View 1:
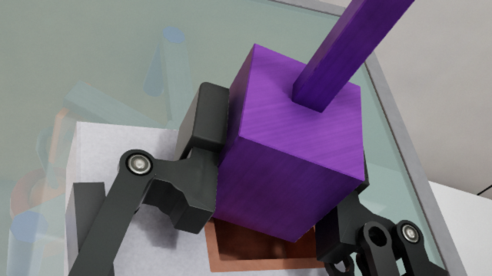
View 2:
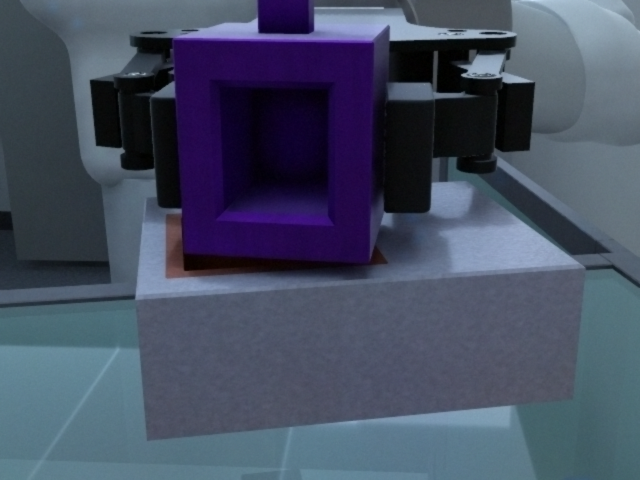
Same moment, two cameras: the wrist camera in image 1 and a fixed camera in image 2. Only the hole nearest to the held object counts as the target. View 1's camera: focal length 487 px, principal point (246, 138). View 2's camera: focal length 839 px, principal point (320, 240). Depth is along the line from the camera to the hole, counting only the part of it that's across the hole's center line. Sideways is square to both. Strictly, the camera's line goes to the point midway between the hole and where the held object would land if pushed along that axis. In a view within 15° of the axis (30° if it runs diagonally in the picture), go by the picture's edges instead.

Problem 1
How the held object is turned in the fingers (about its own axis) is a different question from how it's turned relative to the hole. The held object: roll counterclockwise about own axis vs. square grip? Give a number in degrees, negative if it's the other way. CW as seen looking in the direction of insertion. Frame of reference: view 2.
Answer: -5.2

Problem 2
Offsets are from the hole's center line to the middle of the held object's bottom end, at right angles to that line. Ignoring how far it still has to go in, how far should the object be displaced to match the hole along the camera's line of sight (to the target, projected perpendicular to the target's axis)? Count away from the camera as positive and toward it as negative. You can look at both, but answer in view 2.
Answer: +6.1 mm

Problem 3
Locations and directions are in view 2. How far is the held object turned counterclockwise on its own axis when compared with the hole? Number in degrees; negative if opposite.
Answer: -18.7

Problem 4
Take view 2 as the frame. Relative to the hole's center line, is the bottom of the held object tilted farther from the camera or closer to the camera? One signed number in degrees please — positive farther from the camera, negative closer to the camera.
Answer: 0.3

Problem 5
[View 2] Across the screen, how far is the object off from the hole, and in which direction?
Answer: 4.6 mm to the right

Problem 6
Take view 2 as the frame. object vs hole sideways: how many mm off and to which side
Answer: 4.6 mm, right

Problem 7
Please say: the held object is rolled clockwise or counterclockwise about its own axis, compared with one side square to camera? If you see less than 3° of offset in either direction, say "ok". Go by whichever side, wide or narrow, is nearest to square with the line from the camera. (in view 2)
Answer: clockwise

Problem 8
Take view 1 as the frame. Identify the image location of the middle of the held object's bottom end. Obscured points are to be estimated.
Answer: (250, 180)

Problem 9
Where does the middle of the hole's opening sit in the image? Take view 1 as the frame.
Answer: (262, 207)

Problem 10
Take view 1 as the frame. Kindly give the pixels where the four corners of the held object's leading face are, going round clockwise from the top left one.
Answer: (209, 123), (300, 156), (294, 243), (189, 210)

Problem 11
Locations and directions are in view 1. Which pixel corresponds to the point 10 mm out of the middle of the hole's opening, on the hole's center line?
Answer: (277, 190)

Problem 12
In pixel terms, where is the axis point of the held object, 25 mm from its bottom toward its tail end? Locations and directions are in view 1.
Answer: (289, 130)

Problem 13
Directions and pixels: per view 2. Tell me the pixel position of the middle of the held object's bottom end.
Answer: (292, 230)

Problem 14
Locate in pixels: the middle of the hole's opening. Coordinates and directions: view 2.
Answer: (267, 236)

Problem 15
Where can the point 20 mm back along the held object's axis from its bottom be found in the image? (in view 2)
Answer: (291, 116)

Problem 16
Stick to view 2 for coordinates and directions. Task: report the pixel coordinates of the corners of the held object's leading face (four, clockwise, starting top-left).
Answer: (230, 202), (385, 209), (369, 264), (183, 254)

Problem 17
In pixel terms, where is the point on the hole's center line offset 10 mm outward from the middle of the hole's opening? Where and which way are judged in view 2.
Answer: (265, 183)

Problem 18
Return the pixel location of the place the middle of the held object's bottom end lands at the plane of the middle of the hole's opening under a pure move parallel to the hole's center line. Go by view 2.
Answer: (292, 246)

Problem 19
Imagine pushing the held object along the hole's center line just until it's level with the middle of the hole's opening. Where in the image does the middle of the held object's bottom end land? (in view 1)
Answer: (245, 186)
